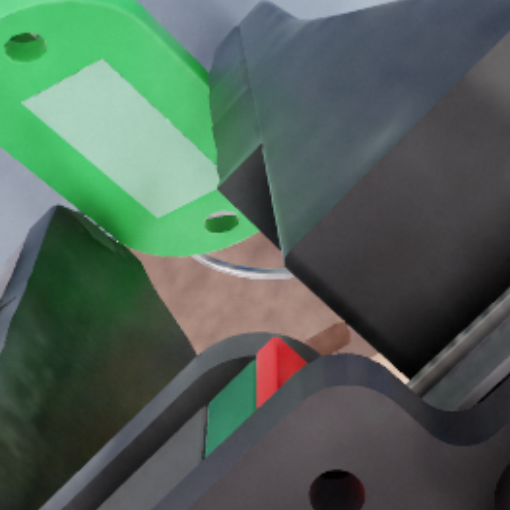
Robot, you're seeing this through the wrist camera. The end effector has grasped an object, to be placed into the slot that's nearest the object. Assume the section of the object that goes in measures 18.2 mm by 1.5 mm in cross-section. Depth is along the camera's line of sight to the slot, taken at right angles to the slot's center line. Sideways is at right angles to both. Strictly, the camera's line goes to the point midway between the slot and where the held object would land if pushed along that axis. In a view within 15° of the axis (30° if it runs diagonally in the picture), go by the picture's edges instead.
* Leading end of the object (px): (290, 274)
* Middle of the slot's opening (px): (282, 368)
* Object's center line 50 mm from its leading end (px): (47, 73)
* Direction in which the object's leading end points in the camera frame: [0.54, 0.54, 0.65]
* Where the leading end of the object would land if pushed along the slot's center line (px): (342, 320)
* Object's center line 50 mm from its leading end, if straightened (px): (57, 66)
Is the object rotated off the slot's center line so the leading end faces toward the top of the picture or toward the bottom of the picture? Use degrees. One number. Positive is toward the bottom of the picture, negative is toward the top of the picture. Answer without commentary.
-1
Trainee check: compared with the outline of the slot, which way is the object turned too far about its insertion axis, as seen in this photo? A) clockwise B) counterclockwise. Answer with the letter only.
A
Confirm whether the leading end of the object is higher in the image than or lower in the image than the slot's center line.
Higher
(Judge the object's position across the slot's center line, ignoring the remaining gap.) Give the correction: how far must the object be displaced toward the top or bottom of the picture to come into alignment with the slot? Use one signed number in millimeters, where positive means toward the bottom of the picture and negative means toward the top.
+10 mm
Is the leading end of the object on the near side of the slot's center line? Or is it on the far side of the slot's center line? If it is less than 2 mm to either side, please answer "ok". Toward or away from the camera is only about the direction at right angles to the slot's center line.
Near side
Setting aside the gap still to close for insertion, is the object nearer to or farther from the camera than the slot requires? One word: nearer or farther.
nearer
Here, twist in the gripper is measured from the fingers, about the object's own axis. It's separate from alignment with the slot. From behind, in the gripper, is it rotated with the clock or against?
with
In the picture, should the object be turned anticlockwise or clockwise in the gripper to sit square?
anticlockwise
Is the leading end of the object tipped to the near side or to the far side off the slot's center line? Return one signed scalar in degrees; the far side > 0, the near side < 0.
-1
